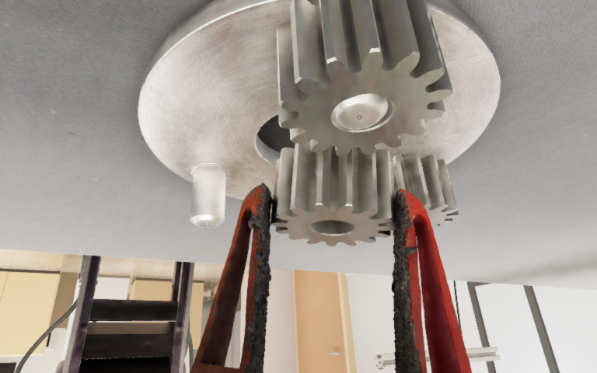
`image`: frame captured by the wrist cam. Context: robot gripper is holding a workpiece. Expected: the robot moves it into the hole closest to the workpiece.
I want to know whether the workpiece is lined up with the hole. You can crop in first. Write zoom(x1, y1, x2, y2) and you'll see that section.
zoom(210, 40, 470, 300)
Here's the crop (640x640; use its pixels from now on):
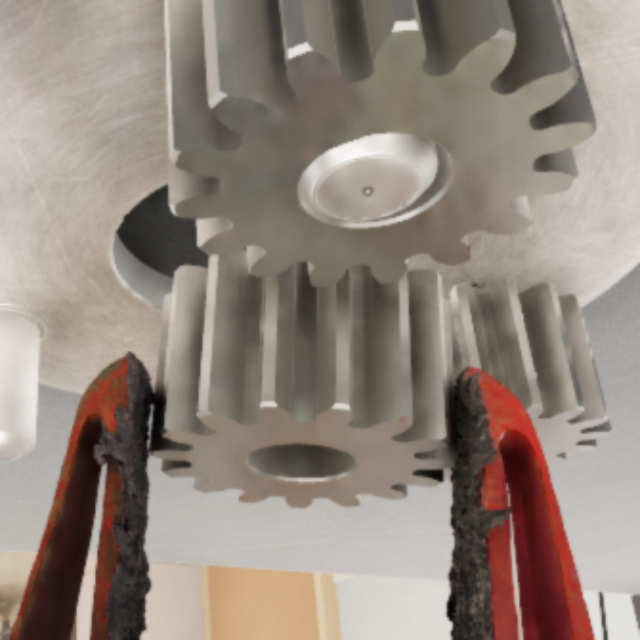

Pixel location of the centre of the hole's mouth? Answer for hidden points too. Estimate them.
(263, 254)

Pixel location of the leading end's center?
(304, 306)

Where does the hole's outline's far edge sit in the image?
(272, 323)

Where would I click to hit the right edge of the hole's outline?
(415, 238)

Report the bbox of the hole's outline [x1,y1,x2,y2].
[112, 161, 414, 323]

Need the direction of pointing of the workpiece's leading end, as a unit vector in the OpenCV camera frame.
[0.06, -0.90, 0.43]

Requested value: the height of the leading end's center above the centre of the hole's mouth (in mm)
15.6

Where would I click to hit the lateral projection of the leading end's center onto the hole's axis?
(270, 336)

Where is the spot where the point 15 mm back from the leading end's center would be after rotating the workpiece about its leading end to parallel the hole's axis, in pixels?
(314, 397)

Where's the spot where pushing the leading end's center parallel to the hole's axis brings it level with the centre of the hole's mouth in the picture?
(295, 220)

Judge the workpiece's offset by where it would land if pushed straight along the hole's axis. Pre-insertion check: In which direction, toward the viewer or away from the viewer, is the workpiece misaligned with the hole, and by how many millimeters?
Toward the viewer, 9.2 mm

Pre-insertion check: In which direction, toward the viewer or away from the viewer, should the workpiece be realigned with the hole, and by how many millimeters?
Away from the viewer, 9.2 mm

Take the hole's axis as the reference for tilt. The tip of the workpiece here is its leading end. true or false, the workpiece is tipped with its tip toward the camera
false

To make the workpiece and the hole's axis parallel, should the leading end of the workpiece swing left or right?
left

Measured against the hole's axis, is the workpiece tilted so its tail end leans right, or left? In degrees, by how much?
6.3° left
